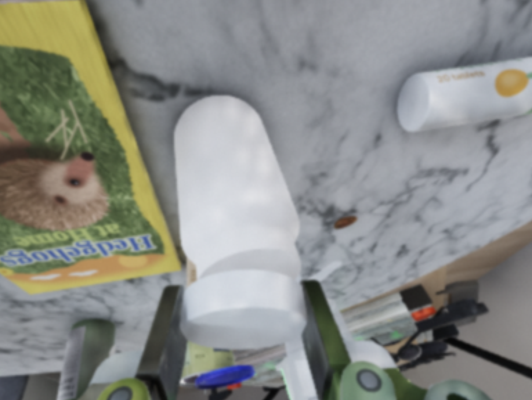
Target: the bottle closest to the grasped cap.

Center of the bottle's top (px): (250, 279)
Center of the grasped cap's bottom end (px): (243, 299)
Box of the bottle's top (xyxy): [197, 248, 301, 301]
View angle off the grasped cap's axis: 66°
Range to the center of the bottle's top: 11.3 cm
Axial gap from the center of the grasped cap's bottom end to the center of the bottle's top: 0.6 cm
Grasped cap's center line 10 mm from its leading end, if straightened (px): (248, 324)
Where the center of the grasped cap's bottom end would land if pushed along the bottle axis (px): (241, 285)
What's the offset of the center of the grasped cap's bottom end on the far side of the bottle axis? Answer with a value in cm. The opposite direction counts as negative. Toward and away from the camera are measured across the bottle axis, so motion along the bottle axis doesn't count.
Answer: 0.4
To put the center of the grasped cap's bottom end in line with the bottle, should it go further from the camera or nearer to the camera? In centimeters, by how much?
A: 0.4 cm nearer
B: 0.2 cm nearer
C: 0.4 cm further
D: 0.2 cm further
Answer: A
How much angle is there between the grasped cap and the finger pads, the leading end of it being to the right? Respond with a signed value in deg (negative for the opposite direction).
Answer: 0
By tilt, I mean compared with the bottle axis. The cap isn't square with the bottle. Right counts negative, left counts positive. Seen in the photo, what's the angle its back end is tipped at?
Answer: 8°
